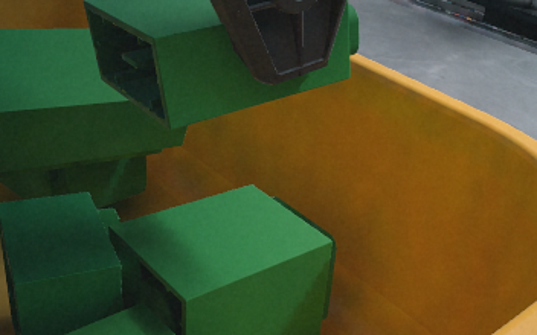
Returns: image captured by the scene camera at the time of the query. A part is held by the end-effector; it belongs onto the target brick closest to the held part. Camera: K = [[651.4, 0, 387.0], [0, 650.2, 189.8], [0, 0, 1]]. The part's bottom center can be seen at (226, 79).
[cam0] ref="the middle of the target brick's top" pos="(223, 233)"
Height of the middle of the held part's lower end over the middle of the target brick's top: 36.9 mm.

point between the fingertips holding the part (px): (236, 46)
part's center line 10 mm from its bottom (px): (220, 30)
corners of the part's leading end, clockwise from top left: (100, 80), (267, 42), (351, 78), (170, 131)
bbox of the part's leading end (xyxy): [100, 42, 351, 131]
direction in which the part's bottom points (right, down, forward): [0.00, 0.87, 0.50]
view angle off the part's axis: 70 deg
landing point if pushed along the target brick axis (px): (220, 234)
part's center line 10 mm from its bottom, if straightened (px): (228, 30)
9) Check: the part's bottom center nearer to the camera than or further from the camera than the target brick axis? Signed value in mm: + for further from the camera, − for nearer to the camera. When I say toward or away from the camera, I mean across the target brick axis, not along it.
-0.3
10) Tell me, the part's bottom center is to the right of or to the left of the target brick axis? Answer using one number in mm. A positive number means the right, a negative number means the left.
-0.6
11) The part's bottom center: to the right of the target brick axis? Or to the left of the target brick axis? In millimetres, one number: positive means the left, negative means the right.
+0.6
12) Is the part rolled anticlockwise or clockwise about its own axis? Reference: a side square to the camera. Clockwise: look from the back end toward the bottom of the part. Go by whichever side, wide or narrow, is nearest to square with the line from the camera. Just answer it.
anticlockwise
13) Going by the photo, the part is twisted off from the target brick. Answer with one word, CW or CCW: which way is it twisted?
CW
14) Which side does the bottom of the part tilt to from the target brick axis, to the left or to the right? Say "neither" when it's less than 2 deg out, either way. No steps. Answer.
right
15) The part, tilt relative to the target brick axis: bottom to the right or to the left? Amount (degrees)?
9 deg right
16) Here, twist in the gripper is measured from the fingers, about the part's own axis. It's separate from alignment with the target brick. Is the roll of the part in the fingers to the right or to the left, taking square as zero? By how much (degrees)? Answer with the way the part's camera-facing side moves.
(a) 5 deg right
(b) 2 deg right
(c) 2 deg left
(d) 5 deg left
c
